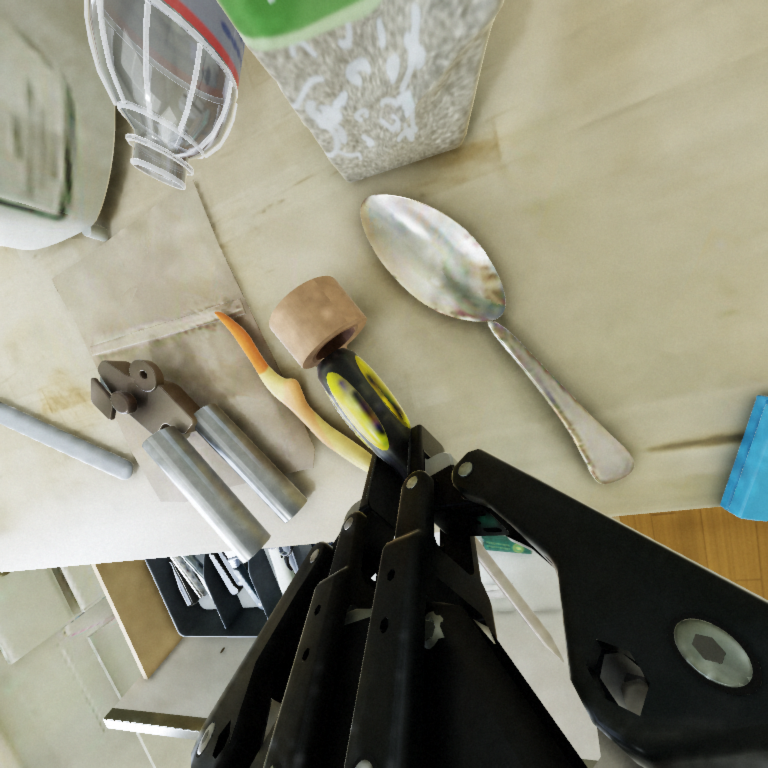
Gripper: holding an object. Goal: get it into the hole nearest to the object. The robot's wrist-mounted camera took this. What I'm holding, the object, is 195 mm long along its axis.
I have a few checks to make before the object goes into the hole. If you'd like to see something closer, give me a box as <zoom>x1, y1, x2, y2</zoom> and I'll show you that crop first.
<zoom>230, 270, 450, 490</zoom>
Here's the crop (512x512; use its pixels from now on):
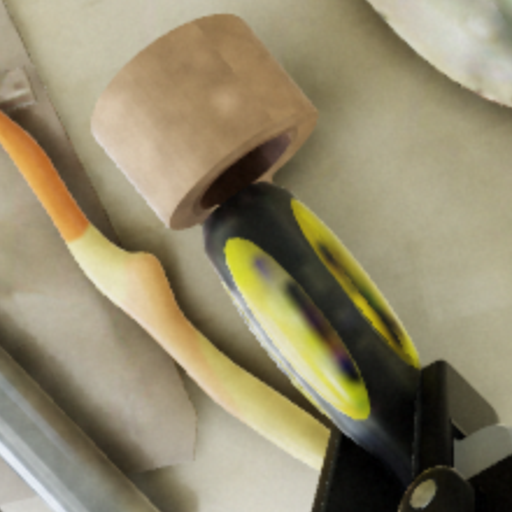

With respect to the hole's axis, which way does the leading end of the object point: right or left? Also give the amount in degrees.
Right, 1 degree

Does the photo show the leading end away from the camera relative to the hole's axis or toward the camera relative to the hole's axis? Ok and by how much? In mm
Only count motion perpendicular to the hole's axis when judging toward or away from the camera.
Away, 2.9 mm

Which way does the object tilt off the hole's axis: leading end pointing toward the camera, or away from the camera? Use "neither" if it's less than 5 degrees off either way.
neither

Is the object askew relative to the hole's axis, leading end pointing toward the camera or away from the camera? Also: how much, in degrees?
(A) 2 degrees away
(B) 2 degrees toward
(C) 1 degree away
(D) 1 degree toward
A

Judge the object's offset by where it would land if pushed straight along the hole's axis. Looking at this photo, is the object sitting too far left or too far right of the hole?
It's sitting too far left.

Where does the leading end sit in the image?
(232, 202)

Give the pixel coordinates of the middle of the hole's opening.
(246, 172)

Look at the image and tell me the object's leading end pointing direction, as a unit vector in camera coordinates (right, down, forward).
[-0.61, -0.79, 0.02]

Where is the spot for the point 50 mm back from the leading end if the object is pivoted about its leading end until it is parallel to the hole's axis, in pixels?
(372, 374)

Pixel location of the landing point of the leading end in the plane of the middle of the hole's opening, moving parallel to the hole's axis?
(225, 192)
